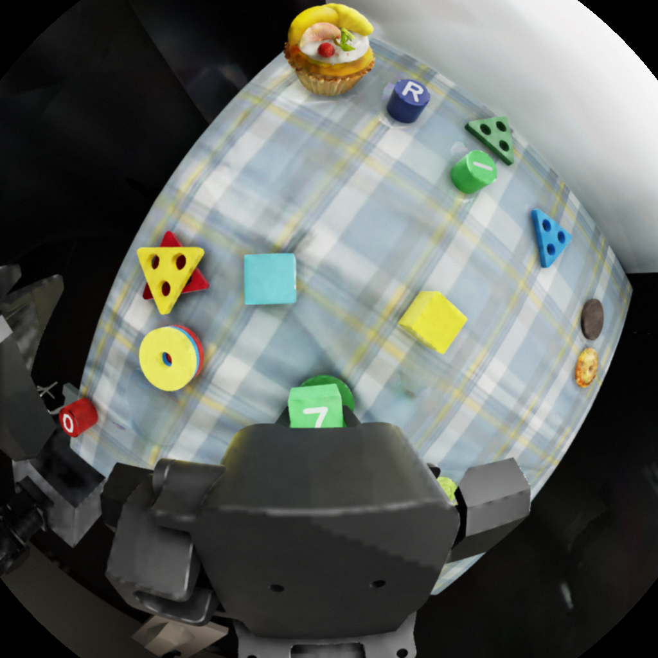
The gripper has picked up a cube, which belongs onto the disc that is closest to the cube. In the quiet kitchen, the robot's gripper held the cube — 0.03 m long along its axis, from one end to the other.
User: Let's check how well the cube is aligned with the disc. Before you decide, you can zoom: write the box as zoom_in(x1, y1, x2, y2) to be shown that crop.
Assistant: zoom_in(270, 340, 410, 480)
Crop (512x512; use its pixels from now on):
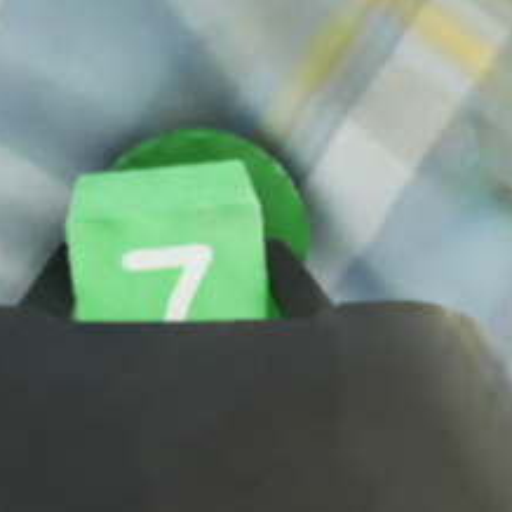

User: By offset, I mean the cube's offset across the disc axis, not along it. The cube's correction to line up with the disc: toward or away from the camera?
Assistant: Away

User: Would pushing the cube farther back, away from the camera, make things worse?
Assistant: No

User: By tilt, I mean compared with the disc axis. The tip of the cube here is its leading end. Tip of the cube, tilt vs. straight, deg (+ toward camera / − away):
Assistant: -4.5°

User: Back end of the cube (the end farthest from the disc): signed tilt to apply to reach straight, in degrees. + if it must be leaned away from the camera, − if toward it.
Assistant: 4.5°
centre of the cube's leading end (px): (168, 244)
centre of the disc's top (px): (197, 245)
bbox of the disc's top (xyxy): [85, 139, 308, 343]
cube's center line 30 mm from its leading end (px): (172, 304)
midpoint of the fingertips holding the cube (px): (162, 262)
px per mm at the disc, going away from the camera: 4.7
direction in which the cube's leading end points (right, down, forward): [-0.06, -0.04, 1.00]
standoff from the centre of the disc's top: 12.4 mm
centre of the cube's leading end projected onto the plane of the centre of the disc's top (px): (166, 220)
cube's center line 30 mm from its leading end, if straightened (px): (172, 318)
